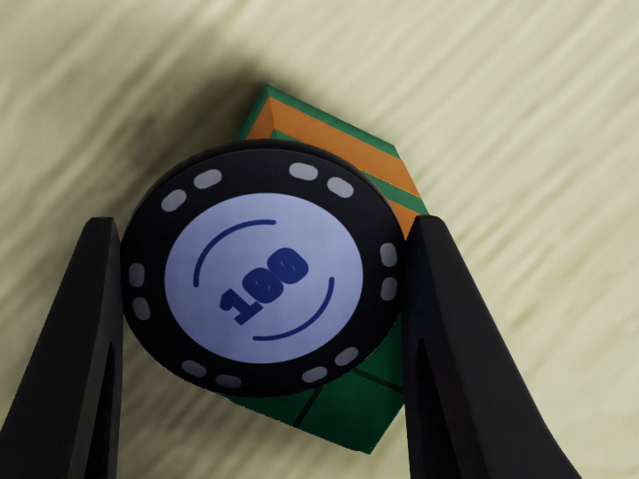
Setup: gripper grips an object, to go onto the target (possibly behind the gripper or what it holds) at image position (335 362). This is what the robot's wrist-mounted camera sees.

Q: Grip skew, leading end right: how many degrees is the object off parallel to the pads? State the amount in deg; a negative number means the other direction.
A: 0
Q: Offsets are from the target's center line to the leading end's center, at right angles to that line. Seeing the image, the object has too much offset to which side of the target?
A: The left
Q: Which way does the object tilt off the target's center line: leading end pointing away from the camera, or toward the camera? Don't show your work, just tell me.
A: Toward
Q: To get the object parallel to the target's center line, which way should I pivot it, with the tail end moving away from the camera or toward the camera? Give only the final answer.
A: Toward
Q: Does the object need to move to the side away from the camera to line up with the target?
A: Yes
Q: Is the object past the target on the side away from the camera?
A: No
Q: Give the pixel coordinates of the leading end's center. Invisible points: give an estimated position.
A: (262, 269)
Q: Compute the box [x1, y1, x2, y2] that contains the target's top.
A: [214, 254, 459, 459]
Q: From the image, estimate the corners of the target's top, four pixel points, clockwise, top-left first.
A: (299, 254), (459, 326), (368, 459), (214, 397)
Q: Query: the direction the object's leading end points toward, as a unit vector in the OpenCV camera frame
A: [-0.04, -0.42, 0.91]
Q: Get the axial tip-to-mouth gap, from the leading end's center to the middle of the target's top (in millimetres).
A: 1.4 mm
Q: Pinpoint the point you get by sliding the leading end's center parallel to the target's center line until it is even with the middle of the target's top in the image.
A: (262, 264)
